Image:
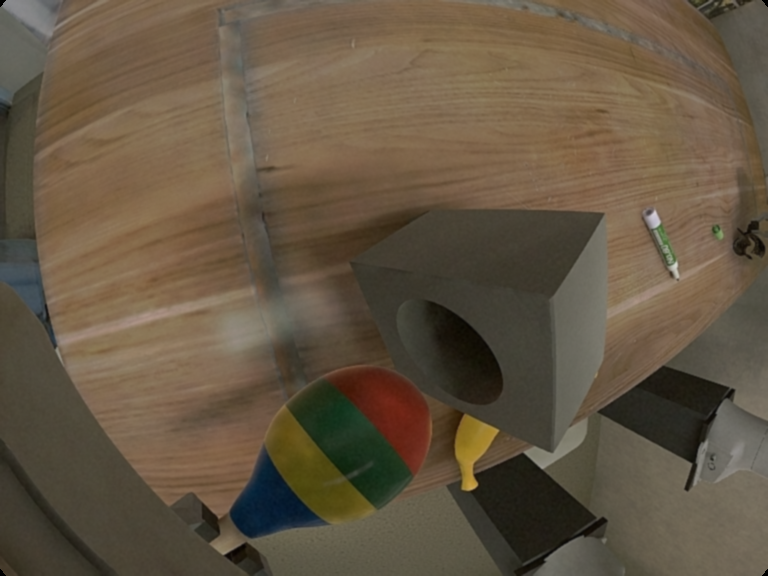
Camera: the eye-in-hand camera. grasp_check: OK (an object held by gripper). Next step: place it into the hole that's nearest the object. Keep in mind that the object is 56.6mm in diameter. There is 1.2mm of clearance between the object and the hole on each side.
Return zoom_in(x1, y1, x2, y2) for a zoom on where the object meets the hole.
zoom_in(150, 106, 620, 576)
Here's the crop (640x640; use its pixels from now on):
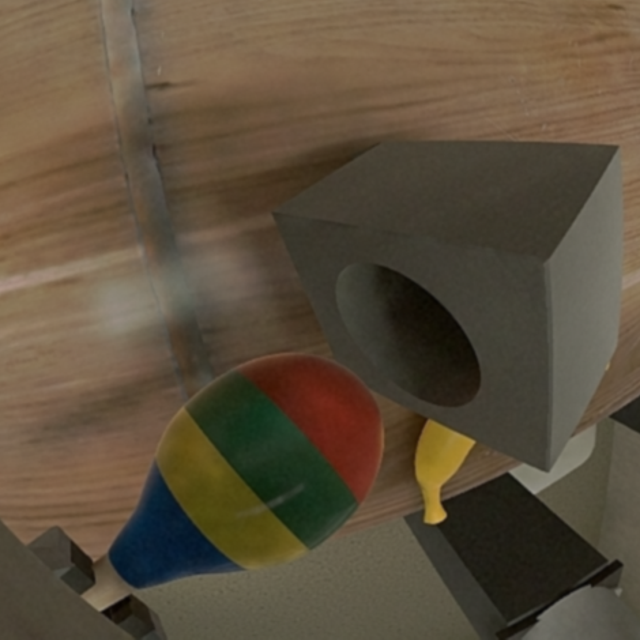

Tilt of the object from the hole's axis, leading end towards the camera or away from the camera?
towards

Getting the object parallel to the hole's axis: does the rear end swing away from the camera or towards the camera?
towards

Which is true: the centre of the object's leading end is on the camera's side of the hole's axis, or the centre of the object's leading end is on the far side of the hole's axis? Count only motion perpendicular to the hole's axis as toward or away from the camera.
far side

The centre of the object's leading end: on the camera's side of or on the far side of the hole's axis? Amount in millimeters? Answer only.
3.7 mm to the far side

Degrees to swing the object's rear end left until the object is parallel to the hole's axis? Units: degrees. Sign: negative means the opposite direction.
-1

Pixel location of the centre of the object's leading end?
(359, 382)

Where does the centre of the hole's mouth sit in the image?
(402, 340)

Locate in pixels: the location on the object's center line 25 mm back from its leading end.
(298, 436)

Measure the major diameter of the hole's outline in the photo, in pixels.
183

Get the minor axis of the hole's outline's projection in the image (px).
91

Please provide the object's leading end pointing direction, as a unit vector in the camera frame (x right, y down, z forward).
[0.73, -0.55, 0.40]

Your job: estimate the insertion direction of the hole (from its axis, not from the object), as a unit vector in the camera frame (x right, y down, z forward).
[0.71, -0.52, 0.47]

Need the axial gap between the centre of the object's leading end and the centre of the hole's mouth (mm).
18.9

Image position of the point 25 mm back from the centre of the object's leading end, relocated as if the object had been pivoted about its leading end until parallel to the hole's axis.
(300, 436)

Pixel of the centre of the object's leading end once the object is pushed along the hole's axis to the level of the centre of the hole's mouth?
(398, 344)
